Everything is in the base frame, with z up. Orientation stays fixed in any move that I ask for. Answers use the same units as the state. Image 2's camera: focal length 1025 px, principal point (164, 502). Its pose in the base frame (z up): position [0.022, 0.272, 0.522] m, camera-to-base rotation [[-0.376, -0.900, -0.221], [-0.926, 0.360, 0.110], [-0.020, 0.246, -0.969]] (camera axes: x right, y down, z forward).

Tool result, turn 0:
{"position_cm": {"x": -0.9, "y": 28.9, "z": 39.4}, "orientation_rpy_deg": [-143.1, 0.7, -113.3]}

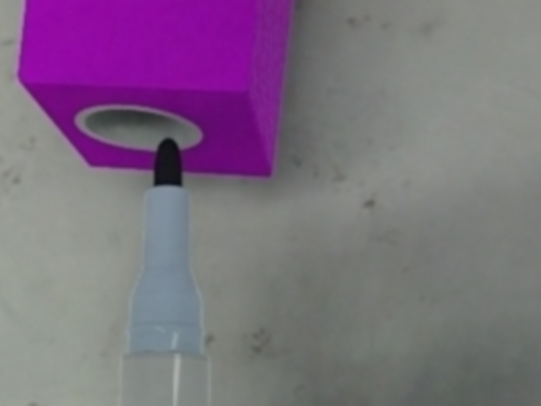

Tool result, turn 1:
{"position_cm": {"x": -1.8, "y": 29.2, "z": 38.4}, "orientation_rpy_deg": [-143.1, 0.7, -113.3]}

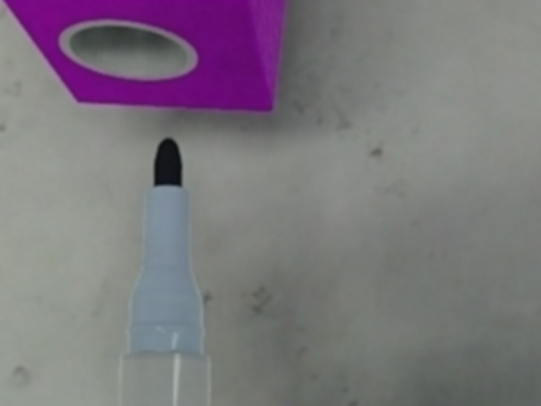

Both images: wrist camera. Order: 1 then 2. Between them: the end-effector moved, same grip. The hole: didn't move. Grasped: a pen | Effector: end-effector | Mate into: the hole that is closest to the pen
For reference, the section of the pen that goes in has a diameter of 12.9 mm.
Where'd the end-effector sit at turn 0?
{"x": -0.9, "y": 28.9, "z": 39.4}

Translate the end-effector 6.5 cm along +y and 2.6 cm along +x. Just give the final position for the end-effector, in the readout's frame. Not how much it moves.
{"x": 0.8, "y": 35.7, "z": 38.4}
